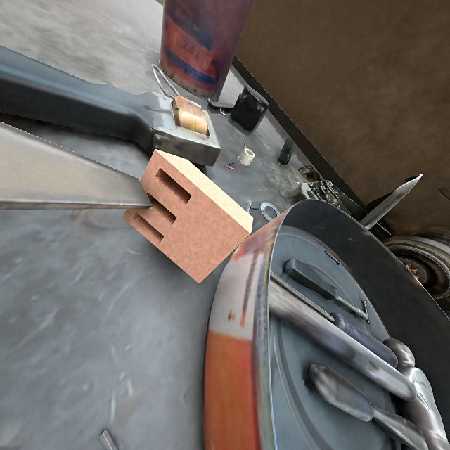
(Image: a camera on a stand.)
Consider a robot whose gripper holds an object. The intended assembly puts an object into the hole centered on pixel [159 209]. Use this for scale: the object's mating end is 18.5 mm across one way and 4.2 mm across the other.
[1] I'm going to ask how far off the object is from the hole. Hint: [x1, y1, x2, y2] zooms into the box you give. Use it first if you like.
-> [0, 100, 250, 350]
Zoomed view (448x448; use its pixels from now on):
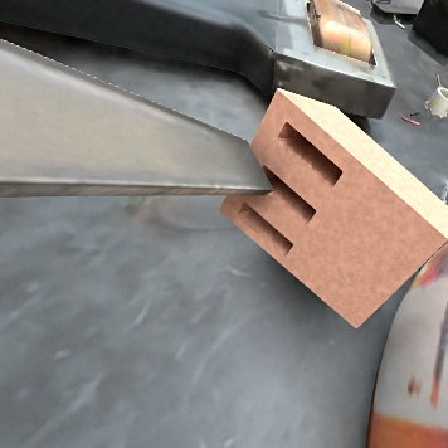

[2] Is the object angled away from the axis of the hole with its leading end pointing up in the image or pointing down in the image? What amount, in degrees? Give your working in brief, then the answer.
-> Leading end at (255, 168)
30 mm back along its center line: (140, 144)
If it were straight, that would be at (122, 180)
The difference has a component of 32.9 px up in the image
At about 6.32 px/mm, that's 32.9 / 6.32 = 5.2 mm
Its back end leans asin(5.2 / 30) = 10° that way, so its leading end points down in the image
Answer: down, 10°

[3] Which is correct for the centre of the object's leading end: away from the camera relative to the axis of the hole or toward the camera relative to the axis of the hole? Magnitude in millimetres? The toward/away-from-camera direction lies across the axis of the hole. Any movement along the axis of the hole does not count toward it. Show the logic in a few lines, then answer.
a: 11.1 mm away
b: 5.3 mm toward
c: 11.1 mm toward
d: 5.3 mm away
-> Leading end at (255, 168), hole at (285, 196)
Gap along the axis ≈ 2.5 mm
Pushed straight in, it lands at (261, 167)
Its miss has a component of 14.3 px away from the camera
Scale that way ≈ 2.71 px/mm
Offset = 14.3 / 2.71 = 5.3 mm
Answer: d

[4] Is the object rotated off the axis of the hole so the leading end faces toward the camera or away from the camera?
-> away

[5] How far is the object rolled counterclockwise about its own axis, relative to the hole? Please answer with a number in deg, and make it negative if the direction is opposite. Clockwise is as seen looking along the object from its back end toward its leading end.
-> -21

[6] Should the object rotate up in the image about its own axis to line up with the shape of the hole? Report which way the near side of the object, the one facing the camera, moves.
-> yes

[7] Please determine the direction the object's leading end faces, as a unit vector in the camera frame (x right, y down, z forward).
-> [0.06, -0.09, 0.99]
